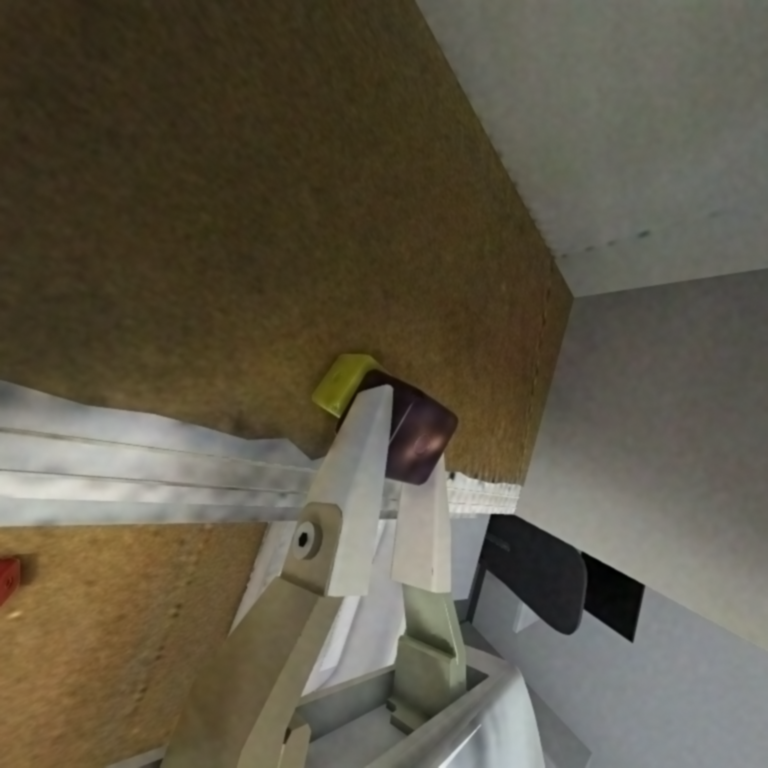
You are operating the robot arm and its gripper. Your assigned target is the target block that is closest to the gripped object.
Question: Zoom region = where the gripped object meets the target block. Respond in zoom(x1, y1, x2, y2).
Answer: zoom(270, 280, 470, 480)
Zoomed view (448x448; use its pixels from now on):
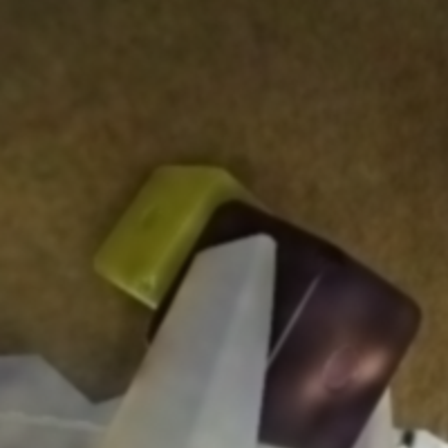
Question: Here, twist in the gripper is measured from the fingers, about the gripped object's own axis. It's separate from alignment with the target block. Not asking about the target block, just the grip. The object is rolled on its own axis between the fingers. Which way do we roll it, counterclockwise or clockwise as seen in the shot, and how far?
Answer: Clockwise, 7.8°
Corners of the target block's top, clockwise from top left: (221, 165), (308, 244), (243, 356), (140, 288)
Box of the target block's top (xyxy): [140, 165, 308, 356]
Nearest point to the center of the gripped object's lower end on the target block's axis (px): (249, 269)
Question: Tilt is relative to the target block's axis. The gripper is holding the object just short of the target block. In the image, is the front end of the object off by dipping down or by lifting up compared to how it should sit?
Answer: up
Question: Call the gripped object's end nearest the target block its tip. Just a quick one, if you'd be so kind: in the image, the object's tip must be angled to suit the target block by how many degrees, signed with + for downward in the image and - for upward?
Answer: +10.9°
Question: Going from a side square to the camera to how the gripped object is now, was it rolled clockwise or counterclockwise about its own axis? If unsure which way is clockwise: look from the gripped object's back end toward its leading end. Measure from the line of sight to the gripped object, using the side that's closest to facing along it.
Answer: Counterclockwise
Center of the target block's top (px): (232, 264)
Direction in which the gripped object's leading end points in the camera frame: [-0.56, -0.30, 0.77]
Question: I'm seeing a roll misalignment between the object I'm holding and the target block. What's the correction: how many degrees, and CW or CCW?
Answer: 8.6° CW
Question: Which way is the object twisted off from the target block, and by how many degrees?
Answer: Counterclockwise, 8.6°
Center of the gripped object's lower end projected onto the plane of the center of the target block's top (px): (218, 285)
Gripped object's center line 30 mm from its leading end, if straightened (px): (323, 322)
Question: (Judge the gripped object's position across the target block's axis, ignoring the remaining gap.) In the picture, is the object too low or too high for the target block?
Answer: It's too low in the picture.
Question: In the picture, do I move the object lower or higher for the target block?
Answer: Move it higher in the picture.
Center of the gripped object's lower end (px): (234, 291)
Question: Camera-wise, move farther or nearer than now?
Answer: Farther
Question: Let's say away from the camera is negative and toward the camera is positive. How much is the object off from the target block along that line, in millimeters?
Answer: +2.1 mm
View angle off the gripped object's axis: 41.0°
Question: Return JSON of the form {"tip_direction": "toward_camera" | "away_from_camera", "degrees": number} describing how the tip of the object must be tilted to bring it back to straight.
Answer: {"tip_direction": "away_from_camera", "degrees": 4.8}
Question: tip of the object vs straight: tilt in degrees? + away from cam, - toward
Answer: -4.8°
